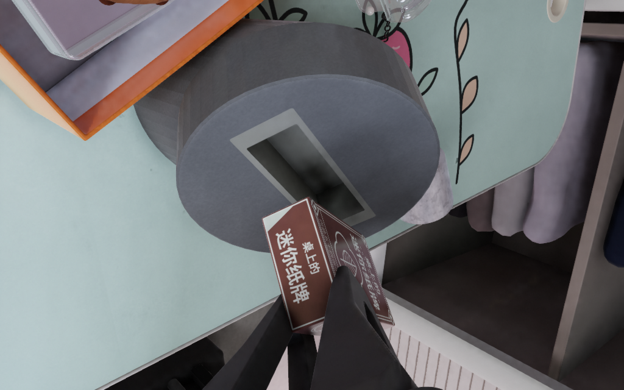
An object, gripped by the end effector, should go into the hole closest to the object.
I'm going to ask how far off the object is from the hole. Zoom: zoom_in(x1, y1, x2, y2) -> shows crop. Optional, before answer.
zoom_in(150, 70, 400, 320)
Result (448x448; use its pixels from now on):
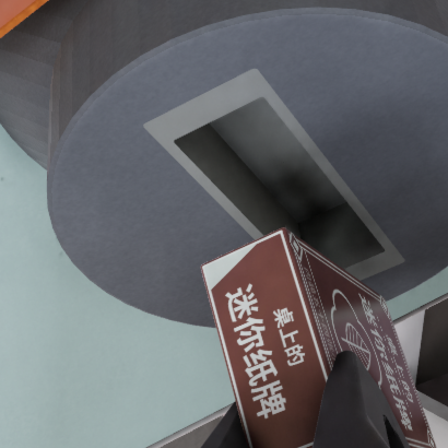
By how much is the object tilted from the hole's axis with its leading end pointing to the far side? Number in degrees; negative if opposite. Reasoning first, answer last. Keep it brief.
If it were straight, the object would be seen about 55° from end-on
It's seen about 69° from end-on
Its back end leans 69 - 55 = 14° to the far side, so its leading end points to the near side
=> -14
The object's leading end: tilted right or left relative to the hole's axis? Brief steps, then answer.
Leading end at (302, 282)
20 mm back along its center line: (328, 367)
If it were straight, that would be at (316, 360)
The difference has a component of 10.9 px right
At about 4.78 px/mm, that's 10.9 / 4.78 = 2.3 mm
Its back end leans asin(2.3 / 20) = 7° that way, so its leading end points left
=> left
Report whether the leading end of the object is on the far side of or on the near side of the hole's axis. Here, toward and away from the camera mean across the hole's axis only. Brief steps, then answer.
Leading end at (302, 282), hole at (289, 201)
Gap along the axis ≈ 21.0 mm
Pushed straight in, it lands at (289, 210)
Its miss has a component of 8.8 px to the far side
Scale that way ≈ 2.76 px/mm
Offset = 8.8 / 2.76 = 3.2 mm
=> far side
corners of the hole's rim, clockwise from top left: (172, 140), (263, 95), (385, 251), (309, 283)
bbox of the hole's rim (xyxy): [172, 95, 385, 283]
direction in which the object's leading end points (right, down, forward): [-0.27, -0.87, 0.41]
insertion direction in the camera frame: [-0.14, -0.77, 0.63]
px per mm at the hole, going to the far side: 2.8
